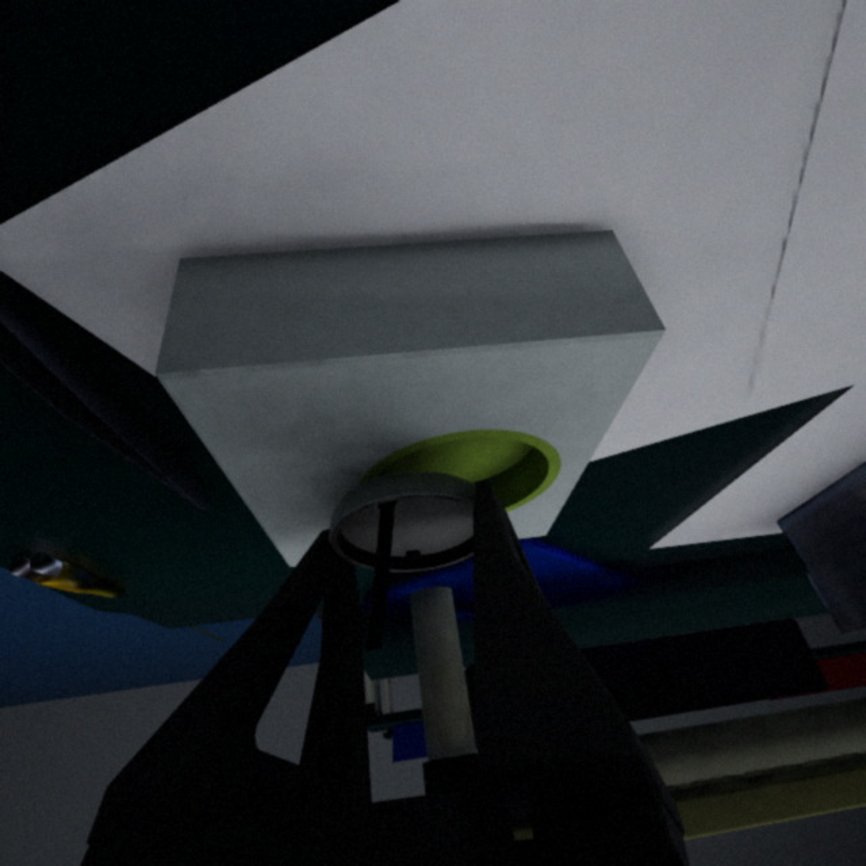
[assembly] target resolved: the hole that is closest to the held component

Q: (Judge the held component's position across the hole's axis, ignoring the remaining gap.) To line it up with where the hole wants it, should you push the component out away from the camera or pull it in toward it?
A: Pull in

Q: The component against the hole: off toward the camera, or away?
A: away

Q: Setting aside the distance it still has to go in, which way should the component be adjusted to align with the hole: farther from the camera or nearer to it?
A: Nearer

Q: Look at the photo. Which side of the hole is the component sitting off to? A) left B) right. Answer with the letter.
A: A

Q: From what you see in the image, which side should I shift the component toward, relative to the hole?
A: The right

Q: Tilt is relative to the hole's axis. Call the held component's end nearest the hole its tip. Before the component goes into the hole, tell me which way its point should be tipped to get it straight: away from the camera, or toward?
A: Toward

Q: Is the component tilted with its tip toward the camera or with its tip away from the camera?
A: It's tilted 6.4° with its tip away from the camera.

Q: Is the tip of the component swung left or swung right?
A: It's swung right.

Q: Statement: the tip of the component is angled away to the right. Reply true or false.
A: true
